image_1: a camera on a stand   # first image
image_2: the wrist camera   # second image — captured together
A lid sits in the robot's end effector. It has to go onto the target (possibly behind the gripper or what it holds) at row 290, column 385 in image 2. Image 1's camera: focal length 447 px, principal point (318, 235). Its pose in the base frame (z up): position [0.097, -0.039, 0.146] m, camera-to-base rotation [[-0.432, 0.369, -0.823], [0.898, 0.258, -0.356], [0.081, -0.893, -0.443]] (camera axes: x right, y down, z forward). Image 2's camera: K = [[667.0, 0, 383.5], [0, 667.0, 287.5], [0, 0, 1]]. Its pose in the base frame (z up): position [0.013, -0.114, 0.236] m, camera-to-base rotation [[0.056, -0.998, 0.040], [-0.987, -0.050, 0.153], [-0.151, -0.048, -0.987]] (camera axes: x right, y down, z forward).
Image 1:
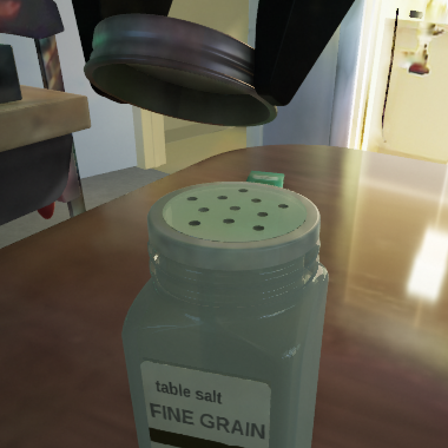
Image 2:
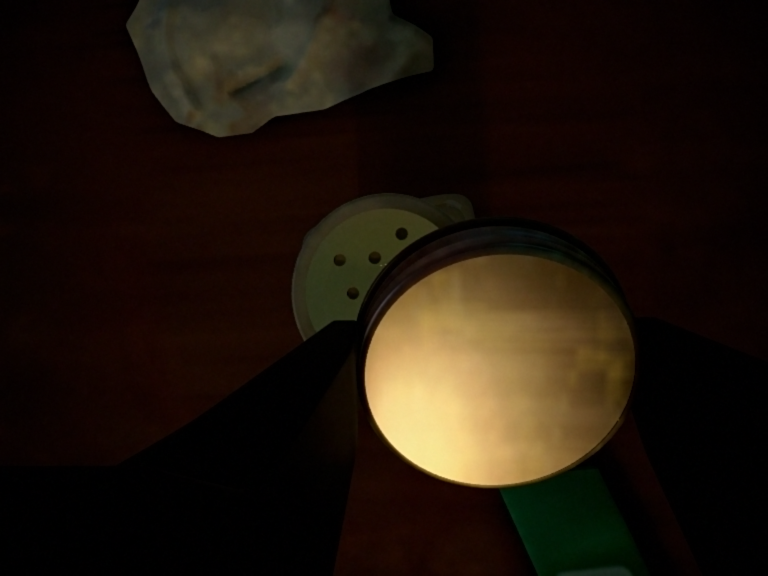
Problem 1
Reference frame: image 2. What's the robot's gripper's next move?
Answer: Swing the lid's back end 6 degrees to the left and 27 degrees toward the top of the picture, pivoting on its leading end. Move the lid 20 mm to the left and 10 mm toward the top of the picture. Then push it straight on.
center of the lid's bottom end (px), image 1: (185, 101)
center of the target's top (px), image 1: (235, 208)
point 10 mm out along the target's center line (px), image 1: (235, 167)
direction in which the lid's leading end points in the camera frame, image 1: [-0.15, 0.99, -0.02]
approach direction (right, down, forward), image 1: [-0.08, 0.89, 0.44]
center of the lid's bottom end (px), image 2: (490, 345)
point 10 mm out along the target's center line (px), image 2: (377, 287)
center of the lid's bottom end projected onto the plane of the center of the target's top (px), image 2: (489, 341)
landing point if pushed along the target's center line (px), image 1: (189, 179)
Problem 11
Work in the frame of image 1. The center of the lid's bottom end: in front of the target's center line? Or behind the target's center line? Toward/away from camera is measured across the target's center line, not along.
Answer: behind
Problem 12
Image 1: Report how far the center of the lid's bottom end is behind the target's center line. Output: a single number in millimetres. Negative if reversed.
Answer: 20
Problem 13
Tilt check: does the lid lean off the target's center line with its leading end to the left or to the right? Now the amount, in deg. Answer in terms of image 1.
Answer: left, 10 degrees
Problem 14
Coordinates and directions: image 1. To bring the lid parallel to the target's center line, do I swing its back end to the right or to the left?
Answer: left
